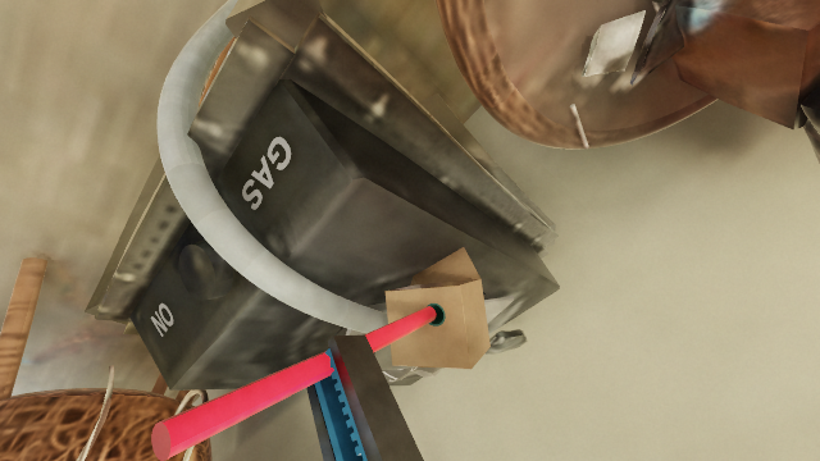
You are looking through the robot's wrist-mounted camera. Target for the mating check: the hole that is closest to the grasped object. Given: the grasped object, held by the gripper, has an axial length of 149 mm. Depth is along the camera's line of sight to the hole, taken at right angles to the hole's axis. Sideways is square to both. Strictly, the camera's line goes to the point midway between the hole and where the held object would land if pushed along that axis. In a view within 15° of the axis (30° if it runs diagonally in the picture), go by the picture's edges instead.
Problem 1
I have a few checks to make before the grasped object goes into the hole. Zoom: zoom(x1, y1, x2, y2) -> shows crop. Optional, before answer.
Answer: zoom(380, 270, 510, 400)
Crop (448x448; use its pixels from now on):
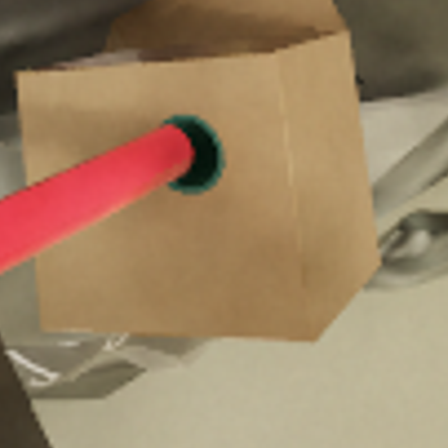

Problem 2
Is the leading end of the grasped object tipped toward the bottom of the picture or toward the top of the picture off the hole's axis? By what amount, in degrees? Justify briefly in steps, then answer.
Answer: Leading end at (168, 151)
50 mm back along its center line: (34, 215)
If it were straight, that would be at (30, 211)
The difference has a component of 5.8 px toward the bottom of the picture
At about 7.06 px/mm, that's 5.8 / 7.06 = 0.8 mm
Its tail end leans asin(0.8 / 50) = 1° that way, so its leading end points toward the top of the picture
Answer: Up, 1°

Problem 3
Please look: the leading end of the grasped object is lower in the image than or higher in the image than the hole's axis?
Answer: Higher

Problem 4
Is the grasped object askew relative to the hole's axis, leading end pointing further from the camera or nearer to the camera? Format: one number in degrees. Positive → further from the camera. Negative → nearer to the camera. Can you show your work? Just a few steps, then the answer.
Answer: Leading end at (168, 151)
50 mm back along its center line: (34, 215)
If it were straight, that would be at (30, 211)
The difference has a component of 2.1 px nearer to the camera
At about 5.74 px/mm, that's 2.1 / 5.74 = 0.4 mm
Its tail end leans asin(0.4 / 50) = 0° that way
Answer: 0

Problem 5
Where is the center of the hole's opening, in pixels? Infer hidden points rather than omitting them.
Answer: (187, 154)

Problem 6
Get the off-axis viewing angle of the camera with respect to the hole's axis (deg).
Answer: 25°

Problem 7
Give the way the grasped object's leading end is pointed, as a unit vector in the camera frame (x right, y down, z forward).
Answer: [0.45, 0.06, 0.89]
